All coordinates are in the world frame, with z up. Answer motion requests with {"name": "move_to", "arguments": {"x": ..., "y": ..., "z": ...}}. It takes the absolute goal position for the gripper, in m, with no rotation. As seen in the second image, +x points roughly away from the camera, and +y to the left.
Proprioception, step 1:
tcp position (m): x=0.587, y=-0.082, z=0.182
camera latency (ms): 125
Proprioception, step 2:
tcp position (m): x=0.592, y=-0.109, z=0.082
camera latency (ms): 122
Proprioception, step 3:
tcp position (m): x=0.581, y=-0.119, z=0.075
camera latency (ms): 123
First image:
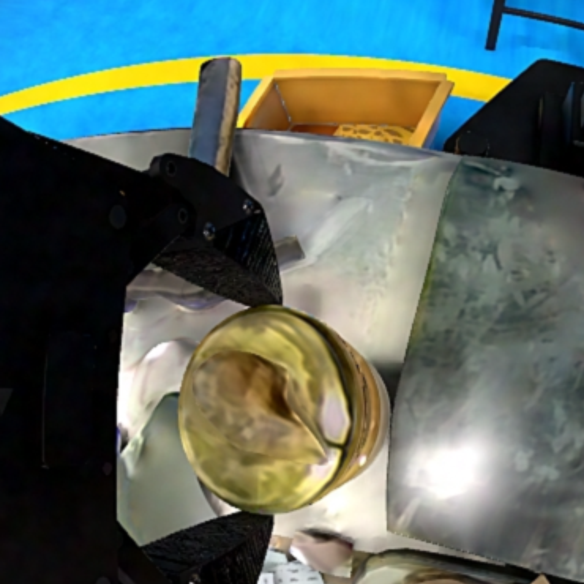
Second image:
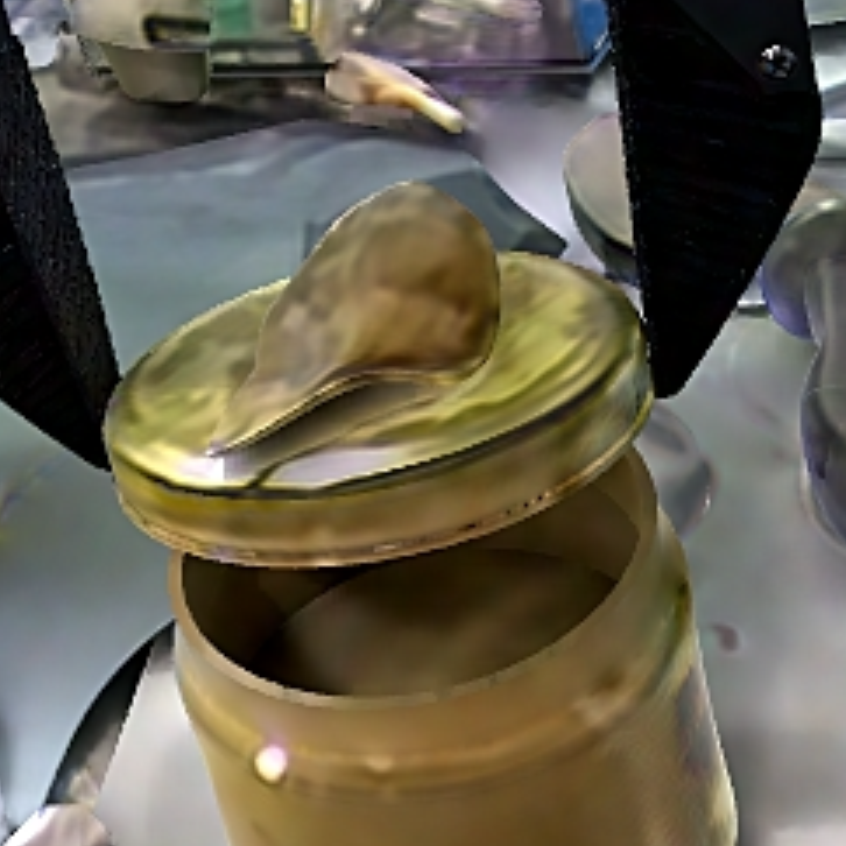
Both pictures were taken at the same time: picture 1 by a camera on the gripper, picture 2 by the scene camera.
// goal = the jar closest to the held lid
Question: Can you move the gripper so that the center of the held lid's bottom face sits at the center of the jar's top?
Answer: {"name": "move_to", "arguments": {"x": 0.581, "y": -0.119, "z": 0.054}}
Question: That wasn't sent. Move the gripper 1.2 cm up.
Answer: {"name": "move_to", "arguments": {"x": 0.581, "y": -0.119, "z": 0.087}}
